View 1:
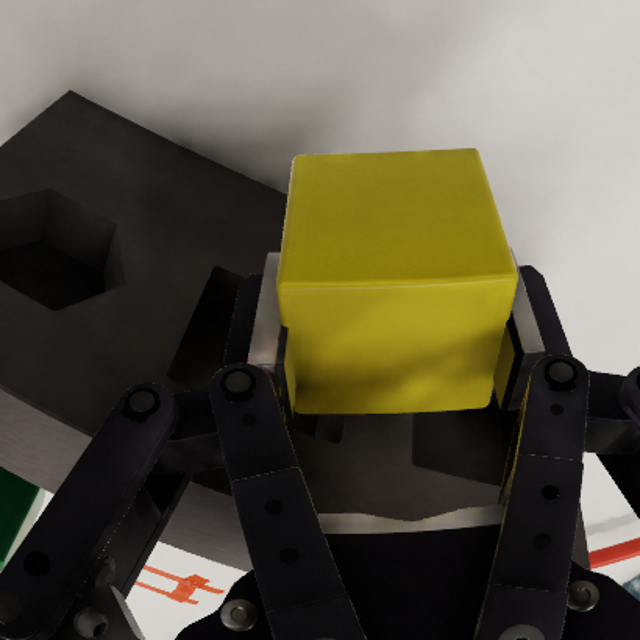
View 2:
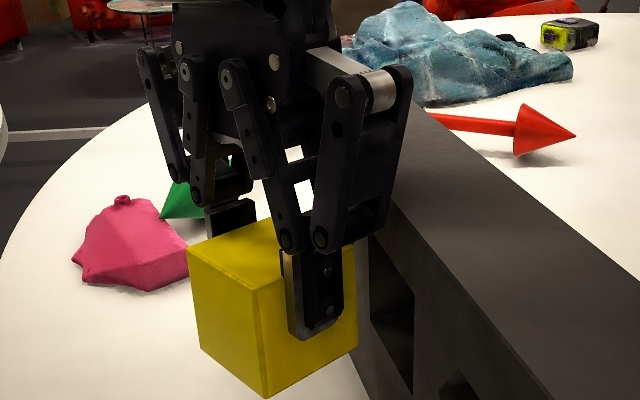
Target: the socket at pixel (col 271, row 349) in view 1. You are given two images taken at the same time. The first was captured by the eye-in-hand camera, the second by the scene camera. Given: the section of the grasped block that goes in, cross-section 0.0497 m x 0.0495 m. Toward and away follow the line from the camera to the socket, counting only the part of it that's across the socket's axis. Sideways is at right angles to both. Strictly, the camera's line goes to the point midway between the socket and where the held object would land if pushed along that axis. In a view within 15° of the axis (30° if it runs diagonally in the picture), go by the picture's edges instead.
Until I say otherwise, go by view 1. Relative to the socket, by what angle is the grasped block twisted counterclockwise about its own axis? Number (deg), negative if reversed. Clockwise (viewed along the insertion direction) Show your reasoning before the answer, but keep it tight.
Across its leading end, its midline runs from (300, 345) to (475, 339)
Matched to the socket, that would run from (301, 337) to (476, 346)
So it's rolled about 6° counterclockwise
Answer: +6

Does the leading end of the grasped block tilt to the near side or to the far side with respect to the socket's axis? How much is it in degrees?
far side, 13 degrees

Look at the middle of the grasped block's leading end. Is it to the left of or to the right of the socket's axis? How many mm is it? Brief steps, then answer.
Leading end at (388, 344), socket at (271, 349)
Gap along the axis ≈ 21.8 mm
Pushed straight in, it lands at (355, 386)
Its miss has a component of 90.1 px right
Scale that way ≈ 3.34 px/mm
Offset = 90.1 / 3.34 = 27.0 mm
Answer: right, 27.0 mm

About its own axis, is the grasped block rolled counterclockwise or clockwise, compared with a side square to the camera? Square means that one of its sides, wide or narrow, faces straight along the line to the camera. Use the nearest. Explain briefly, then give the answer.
Across its leading end, its midline runs from (300, 345) to (475, 339)
Square to the camera, that would run from (300, 340) to (476, 343)
So it's rolled about 4° counterclockwise
Answer: counterclockwise

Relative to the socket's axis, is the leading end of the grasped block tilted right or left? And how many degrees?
right, 22 degrees

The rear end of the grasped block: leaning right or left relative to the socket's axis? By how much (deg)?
left, 22 degrees
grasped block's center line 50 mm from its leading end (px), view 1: (391, 207)
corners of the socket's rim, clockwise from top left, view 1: (215, 263), (357, 322), (340, 445), (164, 377)
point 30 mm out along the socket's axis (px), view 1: (310, 285)
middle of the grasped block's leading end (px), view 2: (320, 277)
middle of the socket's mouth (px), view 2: (389, 308)
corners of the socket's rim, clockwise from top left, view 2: (367, 225), (415, 294), (412, 398), (369, 319)
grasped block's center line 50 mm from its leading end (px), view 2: (223, 322)
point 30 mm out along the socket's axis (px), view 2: (319, 324)
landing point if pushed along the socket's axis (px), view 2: (367, 267)
